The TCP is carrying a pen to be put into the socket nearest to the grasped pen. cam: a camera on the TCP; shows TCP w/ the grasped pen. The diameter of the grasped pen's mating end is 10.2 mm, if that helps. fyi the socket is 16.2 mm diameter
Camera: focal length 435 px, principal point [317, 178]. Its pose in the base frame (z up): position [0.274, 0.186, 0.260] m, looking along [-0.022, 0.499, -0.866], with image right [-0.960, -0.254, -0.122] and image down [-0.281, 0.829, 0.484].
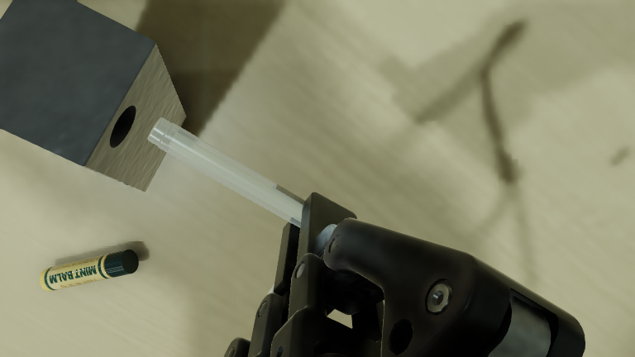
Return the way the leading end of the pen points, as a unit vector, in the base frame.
[0.94, -0.34, 0.08]
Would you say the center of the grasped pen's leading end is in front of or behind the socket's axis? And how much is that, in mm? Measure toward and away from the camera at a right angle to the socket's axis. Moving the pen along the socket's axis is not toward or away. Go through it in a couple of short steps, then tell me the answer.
Leading end at [154, 128], socket at [123, 126]
Gap along the axis ≈ 8.7 mm
Pushed straight in, it lands at [131, 117]
Its miss has a component of 2.5 px away from the viewer
Scale that way ≈ 0.94 px/mm
Offset = 2.5 / 0.94 = 2.7 mm
So: 2.7 mm behind
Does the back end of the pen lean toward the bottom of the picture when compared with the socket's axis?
Yes
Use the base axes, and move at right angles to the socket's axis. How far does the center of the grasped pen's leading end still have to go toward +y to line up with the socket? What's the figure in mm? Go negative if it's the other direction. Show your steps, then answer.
Move toward the bottom of the picture ≈ 4.2 mm, along [0.16, 0.82, 0.55]
Move away from the viewer ≈ -2.6 mm, along [0.11, 0.54, -0.83]
y: 4.2 × 0.82 + -2.6 × 0.54 = 2.0 mm
So: 2.0
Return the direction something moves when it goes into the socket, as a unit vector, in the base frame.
[0.98, -0.20, 0.00]
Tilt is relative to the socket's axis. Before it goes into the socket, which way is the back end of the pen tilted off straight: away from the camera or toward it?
The back end is tilted 9° away from the camera.
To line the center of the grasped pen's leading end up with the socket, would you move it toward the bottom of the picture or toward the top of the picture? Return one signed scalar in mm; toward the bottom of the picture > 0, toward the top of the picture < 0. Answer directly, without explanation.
4.2
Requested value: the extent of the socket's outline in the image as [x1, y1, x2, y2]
[109, 105, 135, 147]
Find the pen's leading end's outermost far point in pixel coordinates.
[155, 129]
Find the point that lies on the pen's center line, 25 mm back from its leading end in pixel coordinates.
[216, 164]
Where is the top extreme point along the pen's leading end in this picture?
[161, 116]
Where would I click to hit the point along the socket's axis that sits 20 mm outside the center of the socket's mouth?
[177, 152]
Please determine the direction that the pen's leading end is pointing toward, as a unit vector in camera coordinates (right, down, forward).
[-0.82, -0.50, -0.26]
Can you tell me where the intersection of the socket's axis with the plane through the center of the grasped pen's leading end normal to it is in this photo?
[147, 138]
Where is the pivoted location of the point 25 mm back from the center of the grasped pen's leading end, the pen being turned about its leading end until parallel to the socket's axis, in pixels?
[219, 159]
